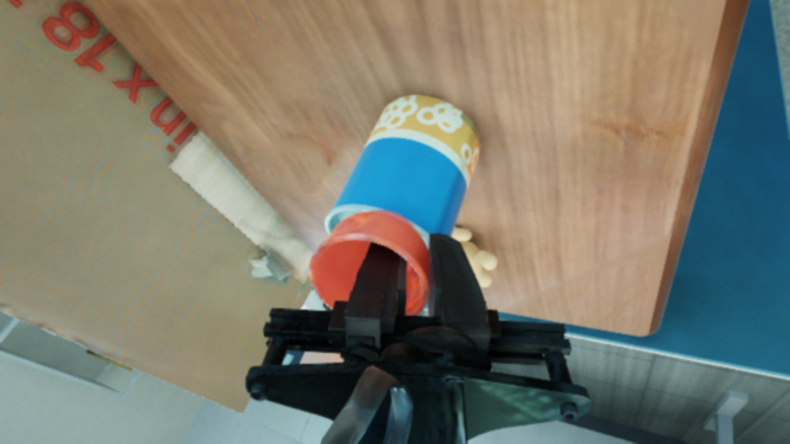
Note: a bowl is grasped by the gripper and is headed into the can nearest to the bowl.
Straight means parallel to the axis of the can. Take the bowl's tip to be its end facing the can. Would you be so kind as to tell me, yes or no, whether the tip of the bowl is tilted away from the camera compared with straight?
Yes
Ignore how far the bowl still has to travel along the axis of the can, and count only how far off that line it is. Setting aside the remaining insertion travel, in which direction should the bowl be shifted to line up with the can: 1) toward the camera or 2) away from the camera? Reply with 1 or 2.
2
